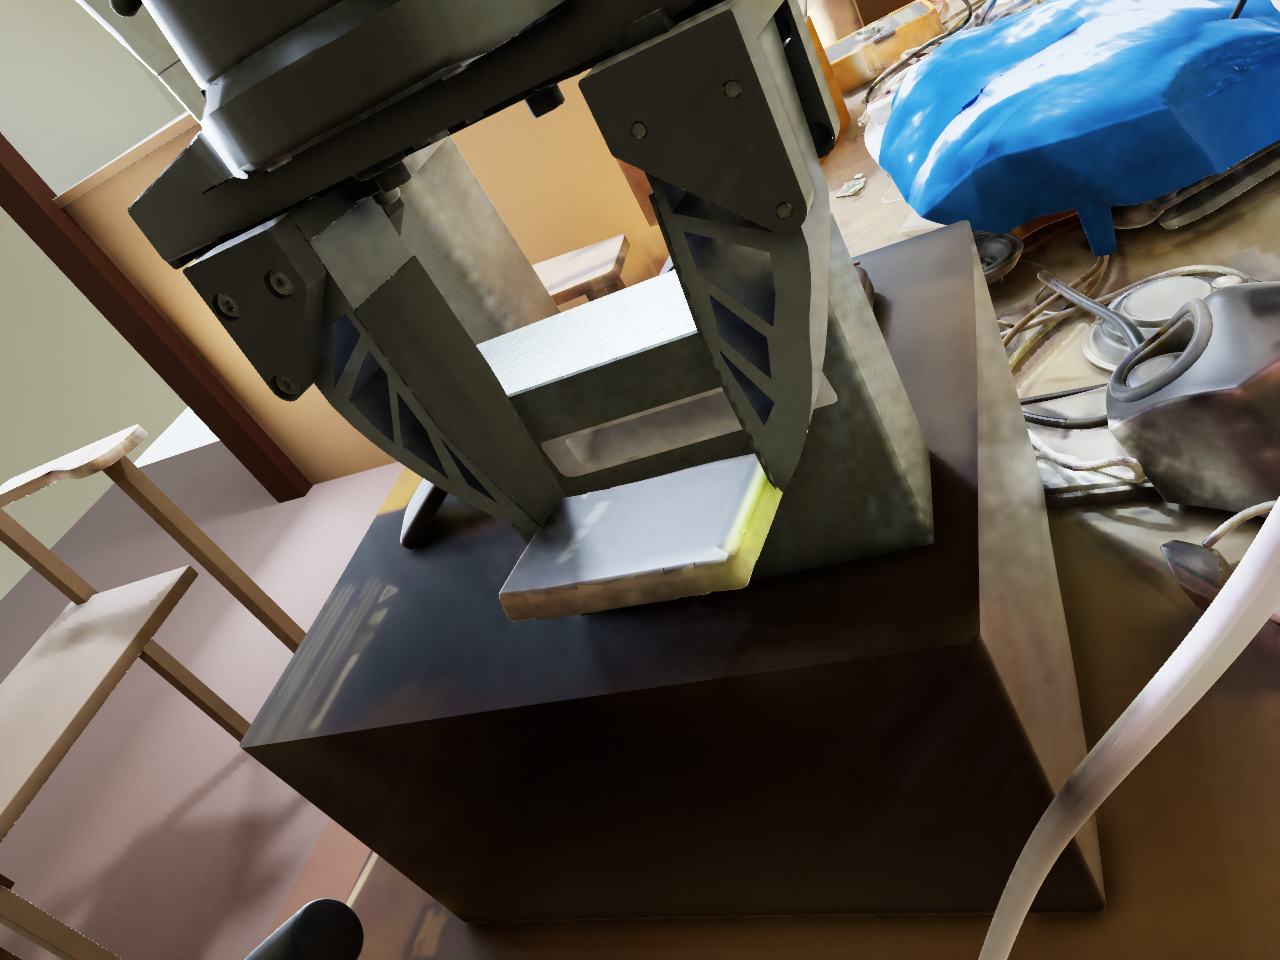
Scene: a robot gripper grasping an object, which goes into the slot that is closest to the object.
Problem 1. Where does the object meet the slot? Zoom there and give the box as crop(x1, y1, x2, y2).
crop(390, 290, 890, 790)
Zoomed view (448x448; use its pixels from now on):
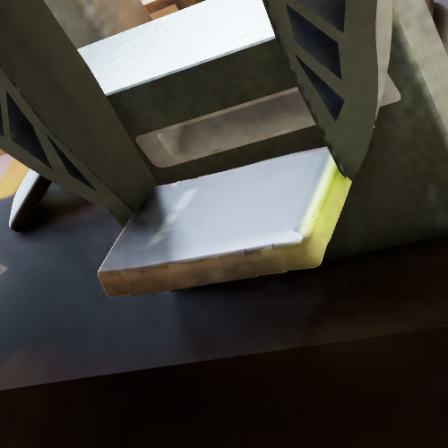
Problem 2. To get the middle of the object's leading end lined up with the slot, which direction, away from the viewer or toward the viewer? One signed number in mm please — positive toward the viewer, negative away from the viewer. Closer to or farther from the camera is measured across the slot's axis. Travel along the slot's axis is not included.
+0.1
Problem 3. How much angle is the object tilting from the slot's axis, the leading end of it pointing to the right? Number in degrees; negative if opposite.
+5
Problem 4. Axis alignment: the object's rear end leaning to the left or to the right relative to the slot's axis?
left
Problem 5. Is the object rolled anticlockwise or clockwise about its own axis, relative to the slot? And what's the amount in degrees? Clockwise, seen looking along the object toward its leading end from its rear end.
1 degree clockwise
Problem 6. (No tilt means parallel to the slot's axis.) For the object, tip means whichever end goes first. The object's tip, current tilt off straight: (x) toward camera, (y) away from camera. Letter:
y
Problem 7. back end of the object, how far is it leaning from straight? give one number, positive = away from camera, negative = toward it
-5°
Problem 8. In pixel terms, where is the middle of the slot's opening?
(260, 119)
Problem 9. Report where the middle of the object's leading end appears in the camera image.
(246, 173)
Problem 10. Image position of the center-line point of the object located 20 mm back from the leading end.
(226, 222)
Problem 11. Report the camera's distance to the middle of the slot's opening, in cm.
22.9 cm
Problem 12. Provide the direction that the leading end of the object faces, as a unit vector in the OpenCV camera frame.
[0.26, -0.56, 0.79]
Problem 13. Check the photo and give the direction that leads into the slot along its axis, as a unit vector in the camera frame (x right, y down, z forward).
[0.20, -0.65, 0.73]
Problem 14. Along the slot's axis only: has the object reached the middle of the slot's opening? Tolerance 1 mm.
no
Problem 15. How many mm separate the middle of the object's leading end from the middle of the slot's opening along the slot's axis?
22.0 mm
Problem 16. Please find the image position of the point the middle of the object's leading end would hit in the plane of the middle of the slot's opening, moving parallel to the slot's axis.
(260, 120)
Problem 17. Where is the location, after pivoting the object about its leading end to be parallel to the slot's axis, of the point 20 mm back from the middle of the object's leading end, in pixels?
(231, 229)
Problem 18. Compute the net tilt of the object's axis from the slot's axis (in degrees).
7
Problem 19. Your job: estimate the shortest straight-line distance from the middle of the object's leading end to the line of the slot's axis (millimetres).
0.2
